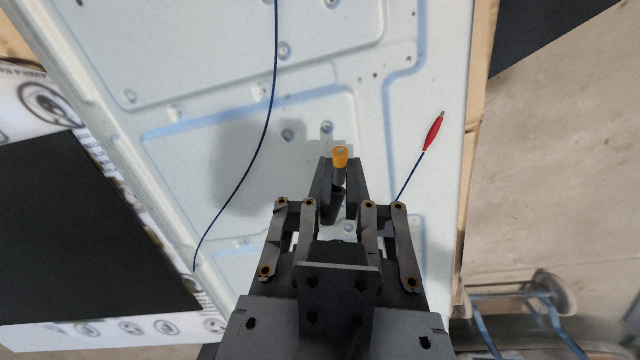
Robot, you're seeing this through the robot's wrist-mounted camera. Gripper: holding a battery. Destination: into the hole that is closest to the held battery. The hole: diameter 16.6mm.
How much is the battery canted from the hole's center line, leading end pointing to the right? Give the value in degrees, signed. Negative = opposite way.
9
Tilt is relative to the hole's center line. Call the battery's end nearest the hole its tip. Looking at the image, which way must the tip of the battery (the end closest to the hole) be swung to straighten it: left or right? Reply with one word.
left
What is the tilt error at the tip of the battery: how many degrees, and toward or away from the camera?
35° away from the camera
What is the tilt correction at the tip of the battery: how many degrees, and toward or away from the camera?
35° toward the camera
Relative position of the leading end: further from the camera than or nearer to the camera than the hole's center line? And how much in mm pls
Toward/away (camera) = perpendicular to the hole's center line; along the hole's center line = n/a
Unclear from this view: somewhere between 9.0 mm further and 19.0 mm further. I'd look again from closer, or from another side.
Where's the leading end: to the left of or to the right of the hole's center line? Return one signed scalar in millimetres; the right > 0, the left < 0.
2.4
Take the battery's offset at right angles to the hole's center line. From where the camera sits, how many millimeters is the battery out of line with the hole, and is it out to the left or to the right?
2.4 mm, to the right
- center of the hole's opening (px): [333, 188]
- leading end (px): [338, 180]
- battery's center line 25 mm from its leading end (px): [339, 167]
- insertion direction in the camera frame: [-0.26, 0.86, 0.43]
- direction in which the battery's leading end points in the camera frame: [0.06, 0.54, 0.84]
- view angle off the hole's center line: 63°
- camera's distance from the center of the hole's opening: 20.7 cm
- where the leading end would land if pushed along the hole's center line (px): [337, 184]
